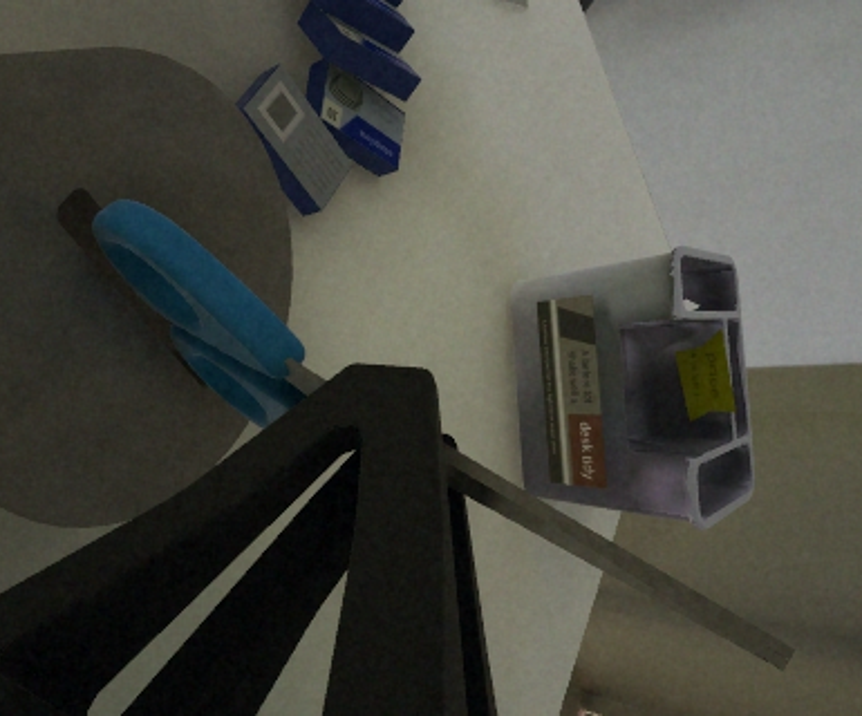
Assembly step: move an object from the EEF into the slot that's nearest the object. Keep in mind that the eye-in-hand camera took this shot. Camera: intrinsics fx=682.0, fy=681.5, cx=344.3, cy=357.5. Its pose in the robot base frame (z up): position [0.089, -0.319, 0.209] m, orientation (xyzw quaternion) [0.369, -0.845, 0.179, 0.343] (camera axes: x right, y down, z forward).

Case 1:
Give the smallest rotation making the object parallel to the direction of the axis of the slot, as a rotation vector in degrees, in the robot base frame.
[14, -2, 5]
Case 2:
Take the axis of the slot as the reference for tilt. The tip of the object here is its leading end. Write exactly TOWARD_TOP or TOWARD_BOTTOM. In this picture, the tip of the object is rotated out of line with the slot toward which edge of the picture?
TOWARD_TOP
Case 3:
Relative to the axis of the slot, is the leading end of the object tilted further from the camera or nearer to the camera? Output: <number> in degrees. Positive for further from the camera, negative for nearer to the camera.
+12
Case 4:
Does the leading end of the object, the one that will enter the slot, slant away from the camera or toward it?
away
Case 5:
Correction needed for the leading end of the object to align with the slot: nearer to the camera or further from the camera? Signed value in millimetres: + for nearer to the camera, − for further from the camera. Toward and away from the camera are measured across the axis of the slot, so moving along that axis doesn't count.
-0.4
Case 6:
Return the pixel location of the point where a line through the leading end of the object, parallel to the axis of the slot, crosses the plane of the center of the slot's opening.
(150, 300)
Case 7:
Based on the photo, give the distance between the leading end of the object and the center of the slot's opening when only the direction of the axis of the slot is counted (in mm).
3.1 mm
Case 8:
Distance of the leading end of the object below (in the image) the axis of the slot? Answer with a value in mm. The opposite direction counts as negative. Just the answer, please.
-0.2
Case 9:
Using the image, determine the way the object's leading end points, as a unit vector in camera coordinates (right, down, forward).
[-0.67, -0.33, 0.67]
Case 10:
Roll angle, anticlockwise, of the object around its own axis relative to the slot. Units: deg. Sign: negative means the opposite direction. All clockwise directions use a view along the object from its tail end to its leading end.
-4
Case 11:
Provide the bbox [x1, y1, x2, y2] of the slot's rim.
[56, 192, 221, 383]
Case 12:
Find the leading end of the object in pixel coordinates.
(159, 302)
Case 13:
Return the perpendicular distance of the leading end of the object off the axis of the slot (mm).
0.5 mm
